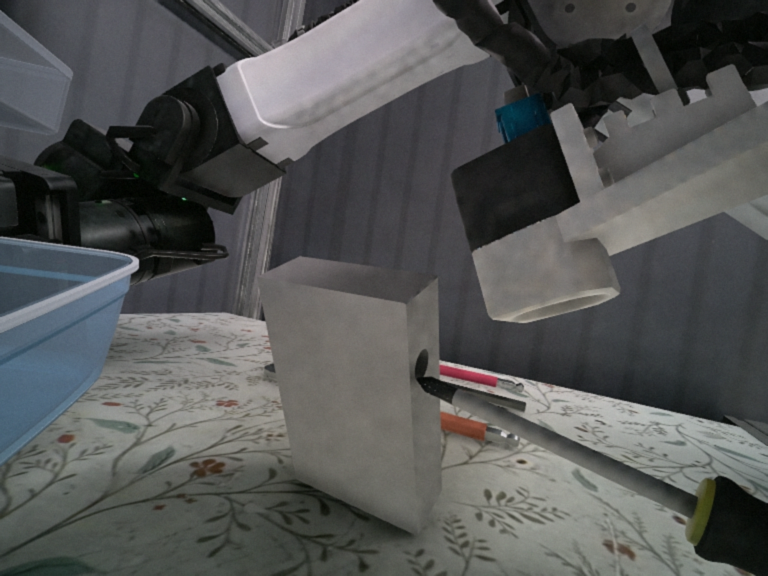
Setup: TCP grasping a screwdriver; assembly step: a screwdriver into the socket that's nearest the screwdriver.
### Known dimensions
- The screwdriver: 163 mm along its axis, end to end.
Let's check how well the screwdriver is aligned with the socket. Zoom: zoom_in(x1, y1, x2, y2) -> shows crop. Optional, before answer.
zoom_in(390, 320, 490, 420)
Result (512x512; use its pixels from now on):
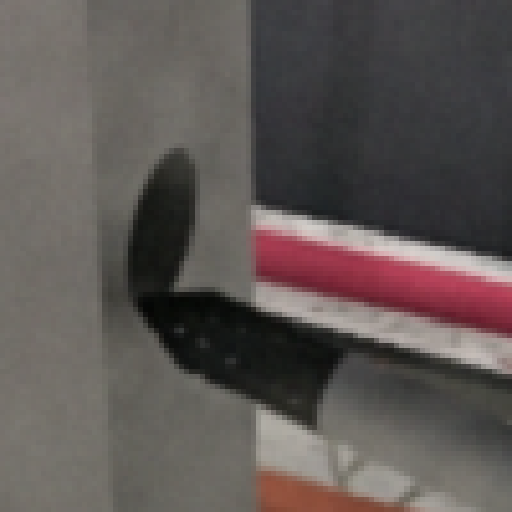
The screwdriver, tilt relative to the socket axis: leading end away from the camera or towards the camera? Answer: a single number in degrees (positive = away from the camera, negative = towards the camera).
4.4
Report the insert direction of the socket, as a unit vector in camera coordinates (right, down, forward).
[-0.86, -0.14, 0.48]
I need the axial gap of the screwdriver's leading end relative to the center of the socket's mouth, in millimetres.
0.1
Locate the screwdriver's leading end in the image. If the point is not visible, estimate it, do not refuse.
[140, 302]
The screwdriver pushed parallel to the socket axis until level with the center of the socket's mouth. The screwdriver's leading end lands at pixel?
[138, 301]
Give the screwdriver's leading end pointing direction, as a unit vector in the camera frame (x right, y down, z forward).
[-0.78, -0.26, 0.57]
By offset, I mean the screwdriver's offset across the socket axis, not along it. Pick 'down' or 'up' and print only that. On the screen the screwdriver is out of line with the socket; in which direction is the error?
down
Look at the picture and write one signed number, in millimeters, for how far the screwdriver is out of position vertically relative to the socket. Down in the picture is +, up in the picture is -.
+4.8 mm
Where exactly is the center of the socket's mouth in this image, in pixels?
[162, 230]
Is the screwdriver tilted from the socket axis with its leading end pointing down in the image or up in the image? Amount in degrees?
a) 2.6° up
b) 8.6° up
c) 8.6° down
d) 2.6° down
b
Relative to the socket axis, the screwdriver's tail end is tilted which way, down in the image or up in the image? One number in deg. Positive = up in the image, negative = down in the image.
-8.6
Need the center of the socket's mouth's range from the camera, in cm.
14.6 cm
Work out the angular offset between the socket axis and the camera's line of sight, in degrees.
68.0
